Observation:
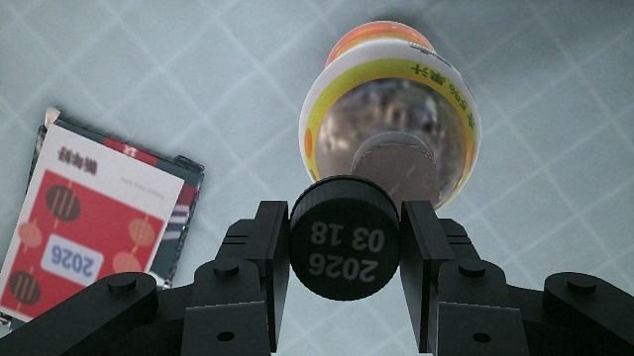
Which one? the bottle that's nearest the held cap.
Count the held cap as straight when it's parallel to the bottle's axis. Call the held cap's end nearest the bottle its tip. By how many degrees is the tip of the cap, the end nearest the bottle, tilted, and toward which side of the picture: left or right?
3° to the left
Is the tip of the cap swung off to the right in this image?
No.
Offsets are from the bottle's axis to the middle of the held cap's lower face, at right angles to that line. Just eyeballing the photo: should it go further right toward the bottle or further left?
It should go further right.
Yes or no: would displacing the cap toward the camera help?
Yes
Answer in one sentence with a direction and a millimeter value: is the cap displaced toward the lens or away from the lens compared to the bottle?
It is displaced 8.5 mm away from the lens.
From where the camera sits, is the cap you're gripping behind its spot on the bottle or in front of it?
Behind
